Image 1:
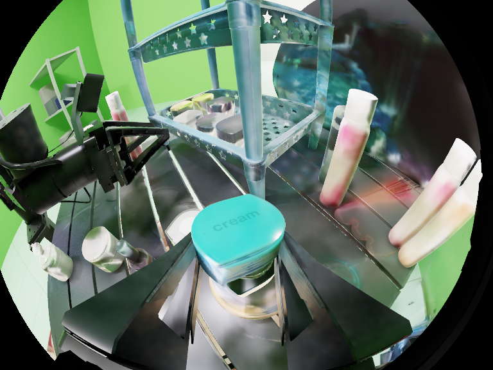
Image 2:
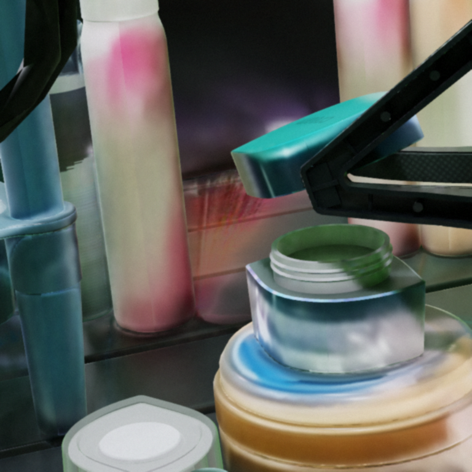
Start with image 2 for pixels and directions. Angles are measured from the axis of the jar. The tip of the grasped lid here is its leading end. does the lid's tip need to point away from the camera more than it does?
yes

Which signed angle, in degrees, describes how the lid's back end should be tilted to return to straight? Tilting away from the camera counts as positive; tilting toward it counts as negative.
-9°

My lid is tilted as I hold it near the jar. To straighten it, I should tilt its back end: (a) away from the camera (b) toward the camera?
b

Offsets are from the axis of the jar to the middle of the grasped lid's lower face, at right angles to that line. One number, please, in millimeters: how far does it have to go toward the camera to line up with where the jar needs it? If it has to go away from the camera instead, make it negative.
-4.3 mm

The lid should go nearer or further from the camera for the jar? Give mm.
Further, 4.3 mm.

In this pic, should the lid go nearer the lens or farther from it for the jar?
Farther

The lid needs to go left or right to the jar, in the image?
Left

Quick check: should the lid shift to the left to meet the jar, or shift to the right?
It should shift to the left.

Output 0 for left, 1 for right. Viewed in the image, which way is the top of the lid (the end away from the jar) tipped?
0

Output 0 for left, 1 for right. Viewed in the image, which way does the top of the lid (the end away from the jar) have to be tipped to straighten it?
1

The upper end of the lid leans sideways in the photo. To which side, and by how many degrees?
Left, 18°
